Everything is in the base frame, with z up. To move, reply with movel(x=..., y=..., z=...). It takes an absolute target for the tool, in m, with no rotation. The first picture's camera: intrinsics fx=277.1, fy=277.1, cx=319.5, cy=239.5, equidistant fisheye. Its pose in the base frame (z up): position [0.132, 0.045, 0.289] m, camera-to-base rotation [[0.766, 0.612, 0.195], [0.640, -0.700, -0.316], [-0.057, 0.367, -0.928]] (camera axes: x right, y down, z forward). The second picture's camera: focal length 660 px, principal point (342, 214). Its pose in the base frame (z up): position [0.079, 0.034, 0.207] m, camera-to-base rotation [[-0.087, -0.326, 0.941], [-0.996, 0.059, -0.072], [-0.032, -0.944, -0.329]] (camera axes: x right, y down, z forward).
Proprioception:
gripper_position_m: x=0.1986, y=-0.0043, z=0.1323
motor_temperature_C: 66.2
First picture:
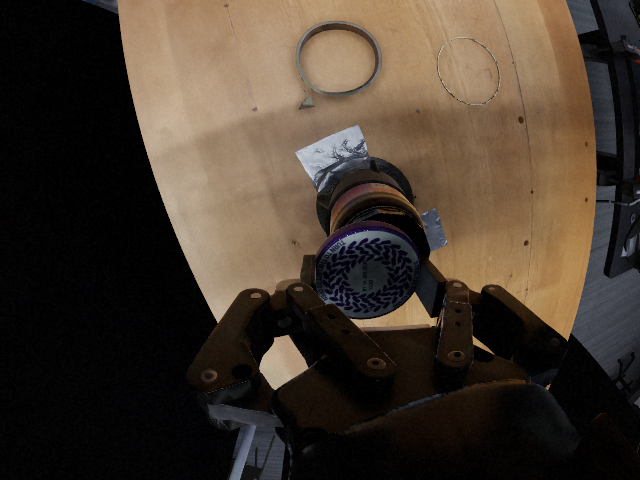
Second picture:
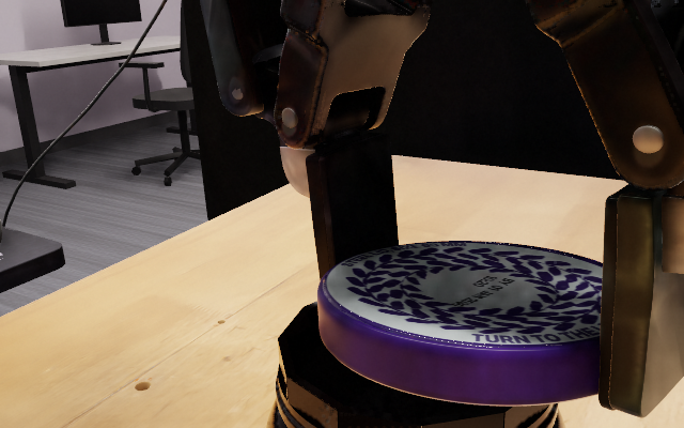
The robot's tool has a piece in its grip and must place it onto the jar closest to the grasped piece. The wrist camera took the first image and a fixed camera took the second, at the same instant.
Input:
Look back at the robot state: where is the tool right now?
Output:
x=0.1986, y=-0.0043, z=0.1323
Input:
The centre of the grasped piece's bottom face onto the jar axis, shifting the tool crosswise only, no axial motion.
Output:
movel(x=0.2043, y=0.0076, z=0.1323)
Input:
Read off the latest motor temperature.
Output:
66.2 C
